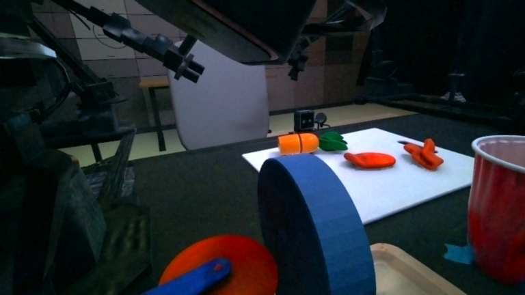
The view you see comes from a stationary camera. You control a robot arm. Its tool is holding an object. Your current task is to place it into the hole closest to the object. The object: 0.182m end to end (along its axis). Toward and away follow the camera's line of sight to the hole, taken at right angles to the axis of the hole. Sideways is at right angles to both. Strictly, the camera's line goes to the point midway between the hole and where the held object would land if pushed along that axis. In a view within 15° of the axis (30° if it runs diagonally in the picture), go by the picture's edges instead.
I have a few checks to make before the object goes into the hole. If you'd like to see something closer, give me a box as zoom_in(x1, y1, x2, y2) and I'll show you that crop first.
zoom_in(160, 105, 350, 295)
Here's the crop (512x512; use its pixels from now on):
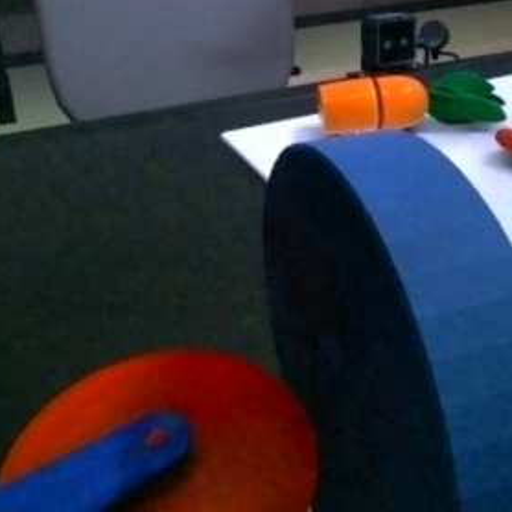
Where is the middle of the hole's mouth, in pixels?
x=330, y=370
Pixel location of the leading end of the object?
x=299, y=403
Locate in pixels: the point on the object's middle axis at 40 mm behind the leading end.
x=107, y=484
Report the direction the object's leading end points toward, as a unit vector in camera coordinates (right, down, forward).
[0.90, -0.20, 0.39]
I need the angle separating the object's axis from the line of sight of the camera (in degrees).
72 degrees
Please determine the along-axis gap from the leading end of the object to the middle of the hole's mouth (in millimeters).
3.2 mm
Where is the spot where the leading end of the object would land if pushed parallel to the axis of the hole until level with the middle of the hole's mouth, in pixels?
x=313, y=399
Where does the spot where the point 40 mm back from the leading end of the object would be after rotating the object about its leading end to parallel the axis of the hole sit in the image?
x=102, y=459
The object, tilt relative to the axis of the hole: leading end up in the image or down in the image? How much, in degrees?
up, 6 degrees
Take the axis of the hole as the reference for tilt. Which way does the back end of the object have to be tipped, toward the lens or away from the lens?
Away from the lens
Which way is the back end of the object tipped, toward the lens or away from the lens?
Toward the lens
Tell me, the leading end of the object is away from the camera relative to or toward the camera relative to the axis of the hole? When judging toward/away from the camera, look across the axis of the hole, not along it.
away
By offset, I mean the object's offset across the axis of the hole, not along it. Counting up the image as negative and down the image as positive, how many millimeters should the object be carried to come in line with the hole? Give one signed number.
-4.4 mm
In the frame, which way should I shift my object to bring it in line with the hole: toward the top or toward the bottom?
top
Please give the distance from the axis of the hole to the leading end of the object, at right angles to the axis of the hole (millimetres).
17.9 mm
